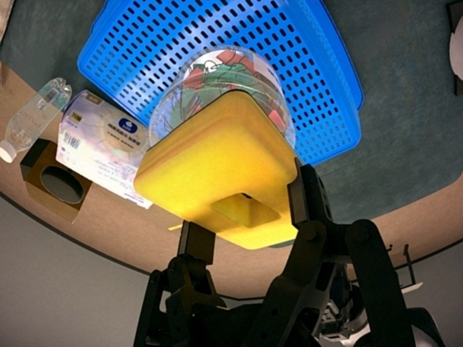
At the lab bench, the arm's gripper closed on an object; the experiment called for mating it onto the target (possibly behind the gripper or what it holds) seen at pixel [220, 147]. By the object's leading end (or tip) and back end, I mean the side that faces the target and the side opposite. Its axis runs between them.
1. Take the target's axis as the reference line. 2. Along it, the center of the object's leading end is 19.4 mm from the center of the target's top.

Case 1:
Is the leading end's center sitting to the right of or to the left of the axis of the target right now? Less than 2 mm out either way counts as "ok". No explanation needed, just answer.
Right
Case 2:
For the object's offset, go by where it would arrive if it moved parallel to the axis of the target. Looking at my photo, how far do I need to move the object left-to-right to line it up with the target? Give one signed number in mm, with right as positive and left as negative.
-17.7 mm
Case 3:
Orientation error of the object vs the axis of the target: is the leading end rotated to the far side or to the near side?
Near side
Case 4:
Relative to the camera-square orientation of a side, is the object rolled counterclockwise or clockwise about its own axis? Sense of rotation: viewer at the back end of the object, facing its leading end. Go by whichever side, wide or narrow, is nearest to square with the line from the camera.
Counterclockwise
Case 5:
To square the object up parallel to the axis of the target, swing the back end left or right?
Left
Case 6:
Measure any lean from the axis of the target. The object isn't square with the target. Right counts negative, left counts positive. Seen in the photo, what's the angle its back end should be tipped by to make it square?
2°
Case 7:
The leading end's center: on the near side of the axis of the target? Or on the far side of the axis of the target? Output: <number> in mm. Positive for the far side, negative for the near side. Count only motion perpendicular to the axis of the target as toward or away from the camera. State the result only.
6.7
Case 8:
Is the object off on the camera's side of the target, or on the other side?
the other side
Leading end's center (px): (246, 178)
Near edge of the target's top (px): (220, 78)
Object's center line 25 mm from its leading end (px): (247, 214)
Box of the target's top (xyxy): [147, 78, 296, 191]
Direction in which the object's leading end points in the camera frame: [0.01, -0.78, 0.62]
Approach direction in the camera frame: [0.05, -0.76, 0.65]
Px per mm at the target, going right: 1.5
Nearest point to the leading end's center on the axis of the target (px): (217, 169)
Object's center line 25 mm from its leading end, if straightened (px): (245, 213)
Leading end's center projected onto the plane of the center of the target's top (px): (246, 156)
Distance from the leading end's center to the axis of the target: 19.0 mm
